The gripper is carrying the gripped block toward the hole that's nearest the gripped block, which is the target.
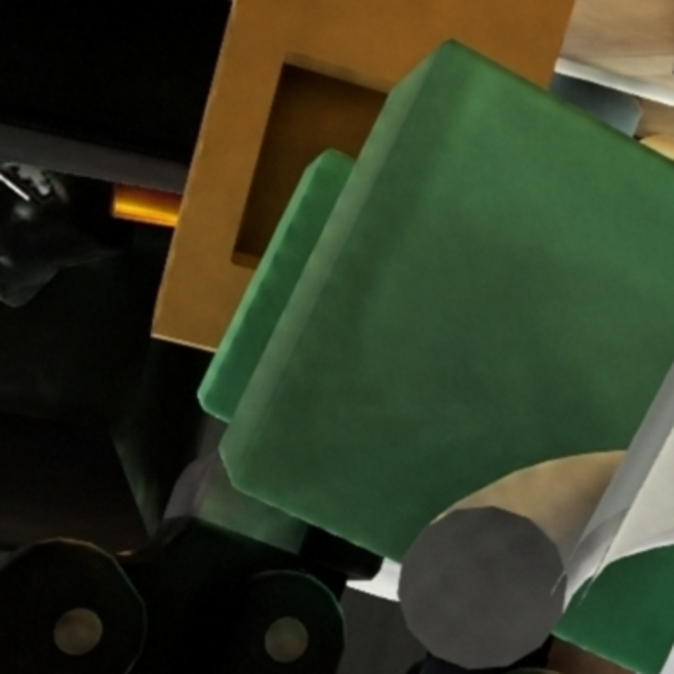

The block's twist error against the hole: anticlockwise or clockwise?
The twist error is clockwise.
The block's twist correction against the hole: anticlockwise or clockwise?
The twist correction is anticlockwise.
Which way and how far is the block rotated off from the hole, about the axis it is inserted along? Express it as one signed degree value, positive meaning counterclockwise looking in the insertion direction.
-12°
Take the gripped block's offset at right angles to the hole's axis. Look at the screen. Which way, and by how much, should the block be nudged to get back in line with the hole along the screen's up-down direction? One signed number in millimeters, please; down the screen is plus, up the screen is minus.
-19.3 mm
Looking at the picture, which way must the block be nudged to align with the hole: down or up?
Up
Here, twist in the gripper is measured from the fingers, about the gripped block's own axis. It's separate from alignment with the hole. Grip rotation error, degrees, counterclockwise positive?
-2°
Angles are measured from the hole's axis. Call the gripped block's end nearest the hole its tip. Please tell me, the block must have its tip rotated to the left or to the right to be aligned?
To the right.
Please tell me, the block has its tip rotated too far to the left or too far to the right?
Too far to the left.
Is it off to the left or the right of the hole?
left
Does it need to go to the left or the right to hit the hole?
right
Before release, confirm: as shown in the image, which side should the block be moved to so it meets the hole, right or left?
Right
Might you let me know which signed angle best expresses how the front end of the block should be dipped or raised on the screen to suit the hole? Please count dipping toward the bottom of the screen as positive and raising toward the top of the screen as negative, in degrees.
-9°
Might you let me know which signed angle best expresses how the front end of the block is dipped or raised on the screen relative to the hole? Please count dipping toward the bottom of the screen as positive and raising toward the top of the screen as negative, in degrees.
+9°
